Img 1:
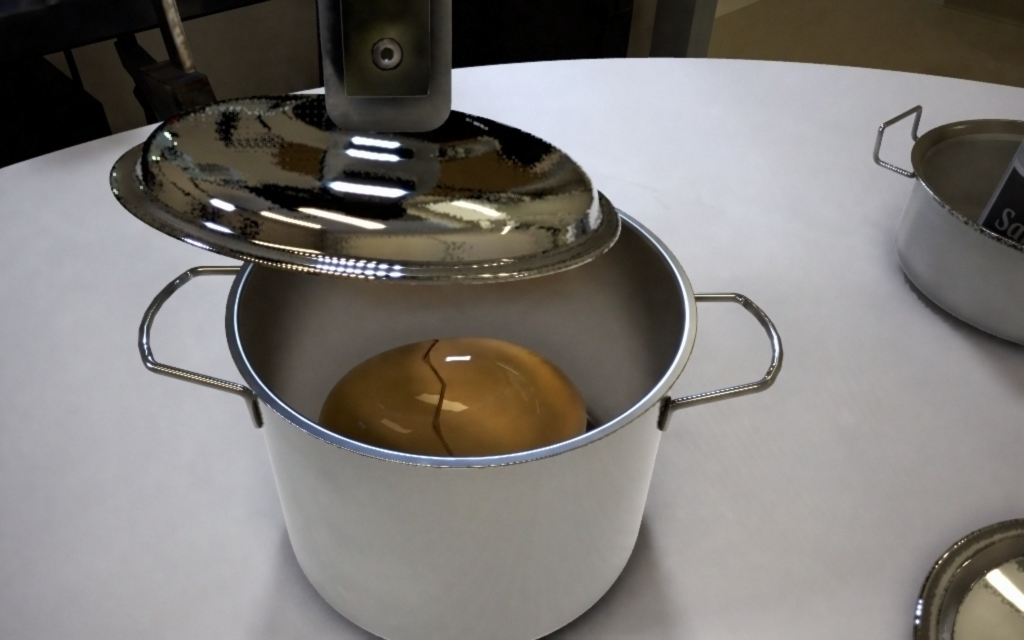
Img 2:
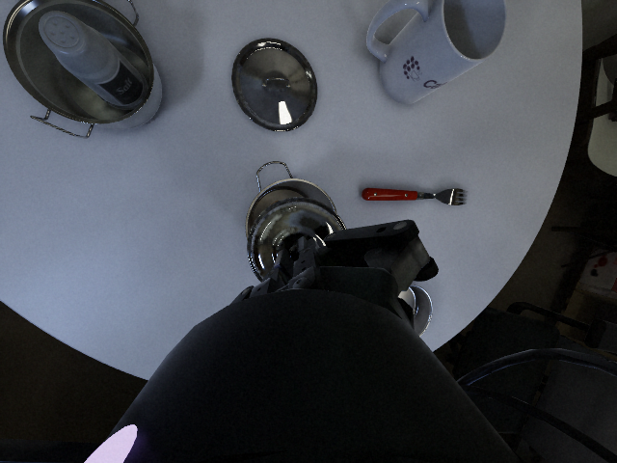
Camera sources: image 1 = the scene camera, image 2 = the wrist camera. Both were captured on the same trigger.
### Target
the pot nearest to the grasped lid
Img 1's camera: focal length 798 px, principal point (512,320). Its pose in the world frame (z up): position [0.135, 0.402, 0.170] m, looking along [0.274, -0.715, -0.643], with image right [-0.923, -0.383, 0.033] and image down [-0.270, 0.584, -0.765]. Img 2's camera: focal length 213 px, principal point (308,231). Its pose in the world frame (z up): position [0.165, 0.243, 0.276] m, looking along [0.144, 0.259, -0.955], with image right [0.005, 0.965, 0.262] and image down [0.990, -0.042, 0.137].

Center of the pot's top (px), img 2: (294,227)
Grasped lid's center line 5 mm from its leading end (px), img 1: (382,159)
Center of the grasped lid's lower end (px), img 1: (380,184)
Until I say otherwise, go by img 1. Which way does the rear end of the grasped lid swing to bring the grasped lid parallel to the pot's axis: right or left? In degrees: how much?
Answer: 8 degrees left
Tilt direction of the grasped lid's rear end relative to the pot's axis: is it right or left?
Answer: Right
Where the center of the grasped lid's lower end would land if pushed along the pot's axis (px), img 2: (294,245)
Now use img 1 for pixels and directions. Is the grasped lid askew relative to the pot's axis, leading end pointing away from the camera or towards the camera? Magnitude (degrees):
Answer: 14 degrees towards
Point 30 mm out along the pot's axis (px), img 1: (464,155)
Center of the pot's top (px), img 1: (465,286)
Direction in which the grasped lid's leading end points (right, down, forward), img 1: [-0.14, 0.89, 0.43]
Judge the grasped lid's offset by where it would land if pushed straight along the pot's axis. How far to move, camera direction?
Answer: 9.2 mm toward the camera.
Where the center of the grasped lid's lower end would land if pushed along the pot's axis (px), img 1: (387,263)
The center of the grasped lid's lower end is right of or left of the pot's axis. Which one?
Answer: Left
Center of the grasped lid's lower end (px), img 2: (298,249)
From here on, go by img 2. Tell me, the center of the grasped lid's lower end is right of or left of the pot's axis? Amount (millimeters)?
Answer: 0.3 mm left
